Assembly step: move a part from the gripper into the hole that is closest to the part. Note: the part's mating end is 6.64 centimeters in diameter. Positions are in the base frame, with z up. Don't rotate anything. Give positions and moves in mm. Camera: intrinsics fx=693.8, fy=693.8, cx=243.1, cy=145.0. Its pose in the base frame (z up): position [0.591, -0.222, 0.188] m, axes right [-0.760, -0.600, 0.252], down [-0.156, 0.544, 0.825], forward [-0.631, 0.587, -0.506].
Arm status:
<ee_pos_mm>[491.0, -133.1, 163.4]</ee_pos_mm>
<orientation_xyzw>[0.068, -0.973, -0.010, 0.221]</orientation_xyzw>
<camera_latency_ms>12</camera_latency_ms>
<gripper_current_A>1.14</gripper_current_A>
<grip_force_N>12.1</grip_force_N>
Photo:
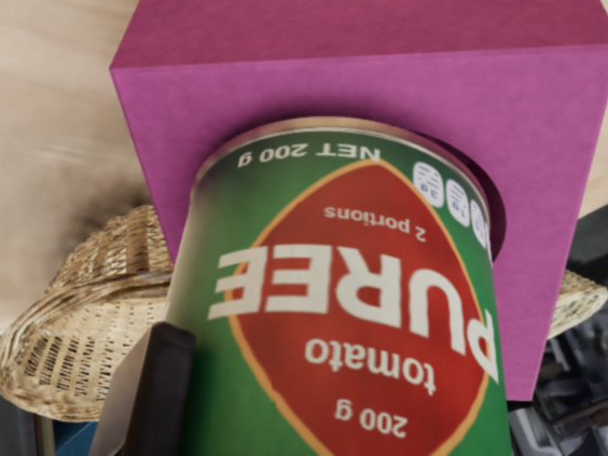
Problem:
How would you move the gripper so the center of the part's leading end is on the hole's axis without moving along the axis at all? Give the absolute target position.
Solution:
[482.6, -128.9, 167.7]
